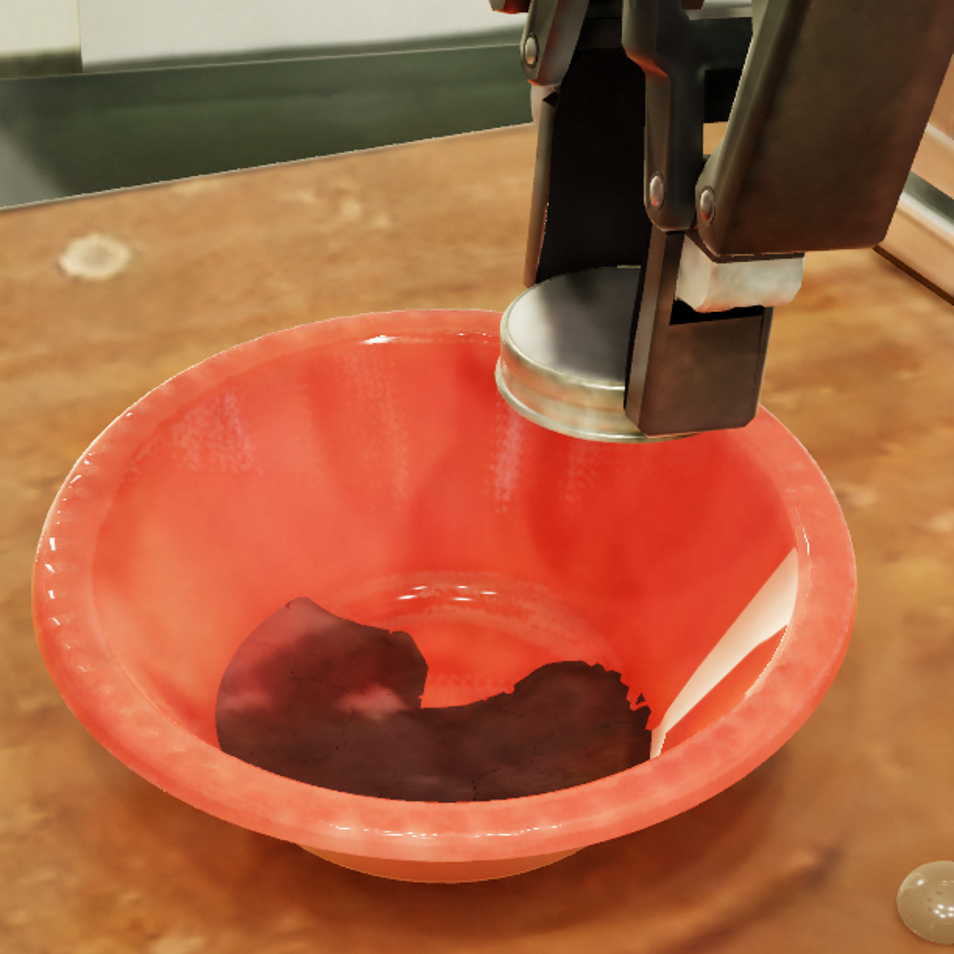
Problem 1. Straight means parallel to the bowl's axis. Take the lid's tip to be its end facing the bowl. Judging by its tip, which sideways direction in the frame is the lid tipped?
Right

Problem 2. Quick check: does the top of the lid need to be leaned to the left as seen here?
No.

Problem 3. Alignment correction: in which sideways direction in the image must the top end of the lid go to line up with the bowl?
Right

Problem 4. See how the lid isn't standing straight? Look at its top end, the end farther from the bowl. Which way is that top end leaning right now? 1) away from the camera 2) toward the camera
1

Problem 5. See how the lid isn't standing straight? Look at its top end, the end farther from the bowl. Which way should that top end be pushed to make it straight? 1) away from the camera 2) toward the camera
2

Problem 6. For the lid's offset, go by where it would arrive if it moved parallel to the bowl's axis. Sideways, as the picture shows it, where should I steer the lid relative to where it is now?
Further left

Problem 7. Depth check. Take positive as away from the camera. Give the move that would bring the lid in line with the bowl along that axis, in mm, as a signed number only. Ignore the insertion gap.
+1.3
